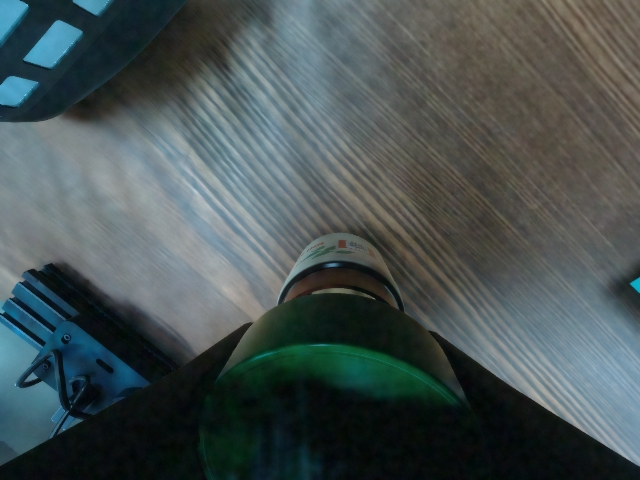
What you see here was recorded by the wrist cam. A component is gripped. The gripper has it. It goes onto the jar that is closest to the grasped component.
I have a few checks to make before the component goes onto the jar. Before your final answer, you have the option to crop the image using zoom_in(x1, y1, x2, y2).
zoom_in(150, 110, 520, 480)
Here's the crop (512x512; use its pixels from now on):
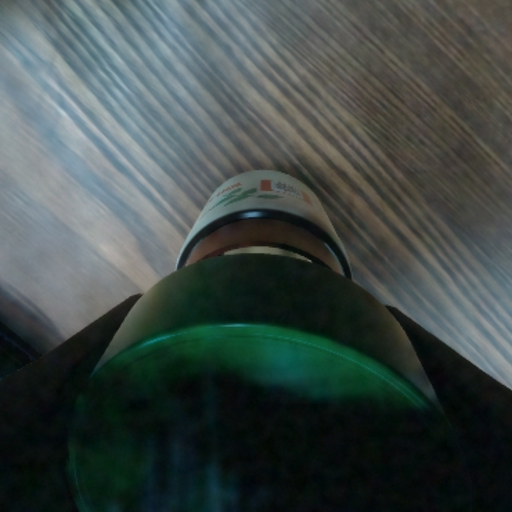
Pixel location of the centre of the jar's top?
(260, 328)
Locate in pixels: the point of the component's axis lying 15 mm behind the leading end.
(255, 463)
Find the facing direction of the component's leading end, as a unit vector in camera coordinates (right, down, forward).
[0.12, -0.26, 0.96]
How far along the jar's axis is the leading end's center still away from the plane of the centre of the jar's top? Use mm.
30 mm
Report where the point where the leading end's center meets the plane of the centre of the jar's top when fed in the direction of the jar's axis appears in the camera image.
(261, 308)
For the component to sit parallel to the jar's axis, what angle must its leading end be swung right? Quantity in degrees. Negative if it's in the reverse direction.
-2
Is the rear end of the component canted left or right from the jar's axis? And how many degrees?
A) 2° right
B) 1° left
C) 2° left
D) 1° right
C
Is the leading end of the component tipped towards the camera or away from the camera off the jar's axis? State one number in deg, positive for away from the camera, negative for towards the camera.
-1
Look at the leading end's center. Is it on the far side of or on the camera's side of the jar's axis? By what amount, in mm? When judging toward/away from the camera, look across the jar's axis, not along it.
7 mm to the camera's side
